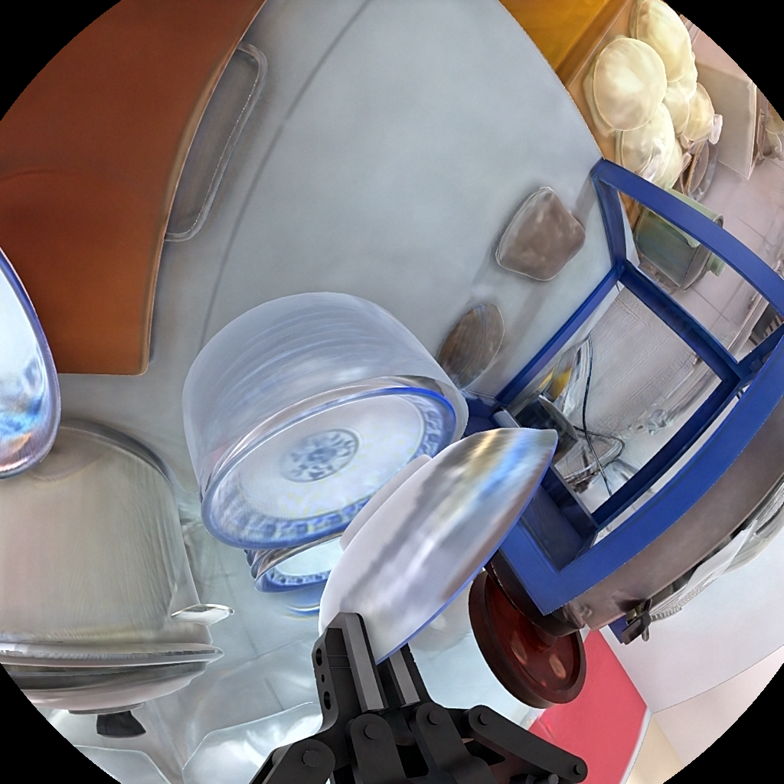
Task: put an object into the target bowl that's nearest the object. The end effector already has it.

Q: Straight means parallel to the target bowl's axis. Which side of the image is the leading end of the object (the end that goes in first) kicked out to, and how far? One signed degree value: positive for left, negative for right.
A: 18°

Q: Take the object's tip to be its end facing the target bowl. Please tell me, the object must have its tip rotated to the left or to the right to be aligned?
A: To the right.

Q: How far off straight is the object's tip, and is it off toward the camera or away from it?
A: 7°, toward the camera

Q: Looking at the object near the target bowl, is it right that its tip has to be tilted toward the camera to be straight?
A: No

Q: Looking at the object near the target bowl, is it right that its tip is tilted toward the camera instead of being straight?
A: Yes

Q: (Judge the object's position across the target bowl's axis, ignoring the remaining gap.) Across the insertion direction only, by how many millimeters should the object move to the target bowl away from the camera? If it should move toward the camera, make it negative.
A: +23.3 mm

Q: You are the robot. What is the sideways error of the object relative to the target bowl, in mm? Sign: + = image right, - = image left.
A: +20.0 mm

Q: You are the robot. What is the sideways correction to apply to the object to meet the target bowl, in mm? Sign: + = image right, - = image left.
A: -20.0 mm
